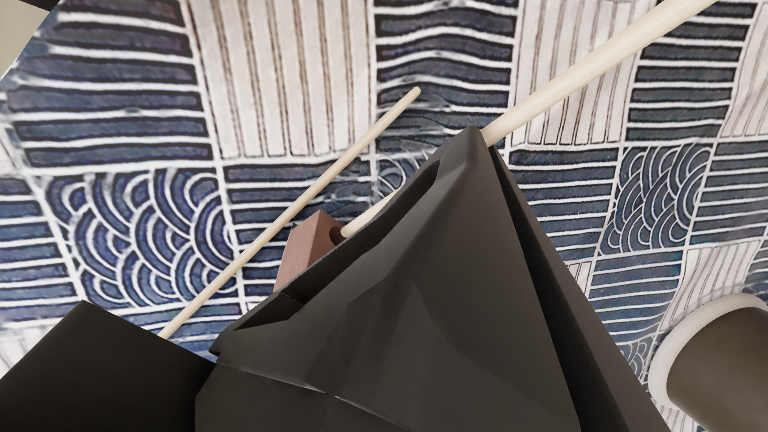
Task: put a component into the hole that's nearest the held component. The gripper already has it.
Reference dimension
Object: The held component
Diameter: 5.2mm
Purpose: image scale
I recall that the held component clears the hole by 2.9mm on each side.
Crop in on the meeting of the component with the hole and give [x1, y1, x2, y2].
[290, 170, 390, 270]
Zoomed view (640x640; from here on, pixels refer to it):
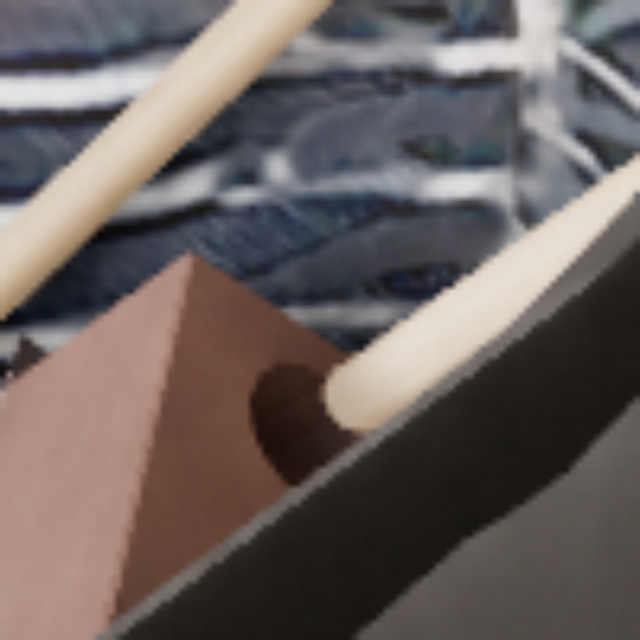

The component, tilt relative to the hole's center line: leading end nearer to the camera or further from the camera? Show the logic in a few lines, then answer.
If it were straight, the component would be seen about 51° from end-on
It's seen about 35° from end-on
Its tail end leans 51 - 35 = 16° nearer to the camera, so its leading end points further from the camera
=> further

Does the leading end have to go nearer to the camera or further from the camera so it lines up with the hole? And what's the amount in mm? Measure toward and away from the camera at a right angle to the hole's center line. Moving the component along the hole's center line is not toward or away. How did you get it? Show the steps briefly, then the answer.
Leading end at (353, 400), hole at (308, 430)
Gap along the axis ≈ 1.8 mm
Pushed straight in, it lands at (337, 410)
Its miss has a component of 34.5 px further from the camera
Scale that way ≈ 8.91 px/mm
Offset = 34.5 / 8.91 = 3.9 mm
=> nearer, 3.9 mm
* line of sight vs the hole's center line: 50 degrees
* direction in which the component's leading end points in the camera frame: [-0.57, 0.36, 0.74]
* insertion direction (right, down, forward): [-0.73, 0.45, 0.51]
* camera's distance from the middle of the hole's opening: 14.2 cm
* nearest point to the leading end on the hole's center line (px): (325, 420)
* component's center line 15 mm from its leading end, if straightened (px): (497, 309)
